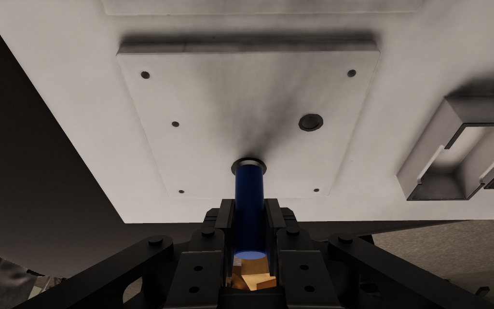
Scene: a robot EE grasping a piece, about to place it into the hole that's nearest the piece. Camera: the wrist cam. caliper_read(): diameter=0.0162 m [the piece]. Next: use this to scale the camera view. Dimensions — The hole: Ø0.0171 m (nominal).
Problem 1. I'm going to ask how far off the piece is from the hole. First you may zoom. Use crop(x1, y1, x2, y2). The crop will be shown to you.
crop(160, 140, 320, 300)
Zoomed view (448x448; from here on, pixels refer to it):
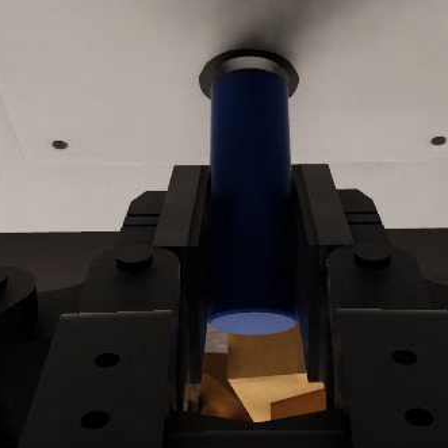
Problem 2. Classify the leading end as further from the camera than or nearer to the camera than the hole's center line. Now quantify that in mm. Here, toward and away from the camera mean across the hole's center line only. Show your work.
Leading end at x=249, y=86, hole at x=249, y=81
Gap along the axis ≈ 3.7 mm
Pushed straight in, it lands at x=249, y=72
Its miss has a component of 8.9 px nearer to the camera
Scale that way ≈ 2.9 px/mm
Offset = 8.9 / 2.9 = 3.1 mm
So: Nearer, 3.1 mm
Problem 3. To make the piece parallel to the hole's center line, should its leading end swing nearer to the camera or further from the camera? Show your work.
If it were straight, the piece would be seen about 52° from end-on
It's seen about 60° from end-on
Its rear end leans 60 - 52 = 8° further from the camera, so its leading end points nearer to the camera
So: Further
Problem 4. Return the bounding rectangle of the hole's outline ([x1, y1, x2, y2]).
[209, 56, 288, 105]
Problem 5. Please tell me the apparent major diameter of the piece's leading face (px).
77 px
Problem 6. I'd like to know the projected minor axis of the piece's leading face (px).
39 px
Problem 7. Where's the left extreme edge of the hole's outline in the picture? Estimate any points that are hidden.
x=209, y=82
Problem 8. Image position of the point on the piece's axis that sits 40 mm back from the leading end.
x=252, y=274
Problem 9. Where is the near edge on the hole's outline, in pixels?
x=248, y=56
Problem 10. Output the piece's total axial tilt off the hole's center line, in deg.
8 degrees
